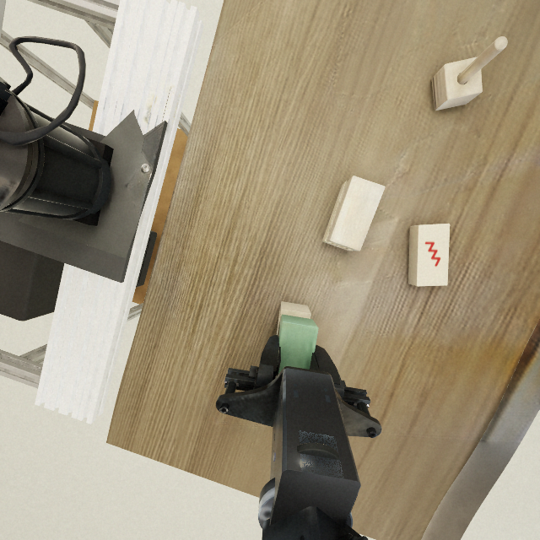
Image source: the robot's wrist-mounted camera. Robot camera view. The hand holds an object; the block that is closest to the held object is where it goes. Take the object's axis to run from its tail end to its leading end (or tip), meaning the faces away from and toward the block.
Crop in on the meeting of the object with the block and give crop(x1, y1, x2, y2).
crop(230, 260, 360, 390)
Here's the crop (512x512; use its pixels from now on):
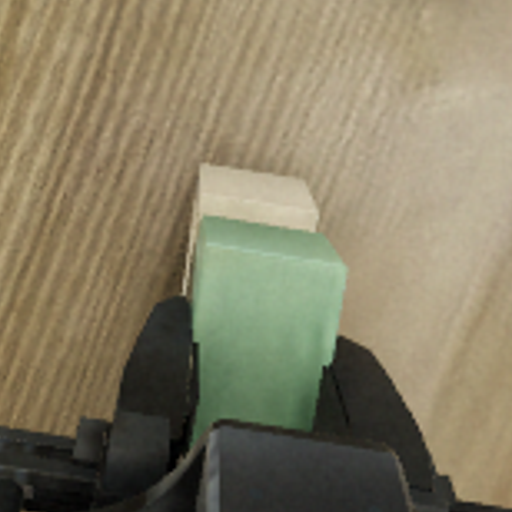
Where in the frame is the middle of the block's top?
(239, 320)
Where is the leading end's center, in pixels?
(243, 344)
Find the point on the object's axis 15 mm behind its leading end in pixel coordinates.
(248, 369)
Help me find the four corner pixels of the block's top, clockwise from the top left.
(199, 191), (320, 211), (279, 445), (162, 426)
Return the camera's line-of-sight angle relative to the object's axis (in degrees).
22.1
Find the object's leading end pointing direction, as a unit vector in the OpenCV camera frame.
[0.03, -0.04, 1.00]
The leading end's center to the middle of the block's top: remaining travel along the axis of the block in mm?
4 mm
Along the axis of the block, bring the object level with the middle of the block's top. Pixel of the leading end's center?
(242, 336)
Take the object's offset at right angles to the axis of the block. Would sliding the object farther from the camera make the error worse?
Yes
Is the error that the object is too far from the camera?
Yes
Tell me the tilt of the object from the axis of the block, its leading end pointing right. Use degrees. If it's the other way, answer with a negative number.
-2.0
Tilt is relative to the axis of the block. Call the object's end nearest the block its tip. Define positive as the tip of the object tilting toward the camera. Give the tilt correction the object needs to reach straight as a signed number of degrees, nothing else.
4.6
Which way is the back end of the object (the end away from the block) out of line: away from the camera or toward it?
Toward it
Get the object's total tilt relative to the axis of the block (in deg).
5.0
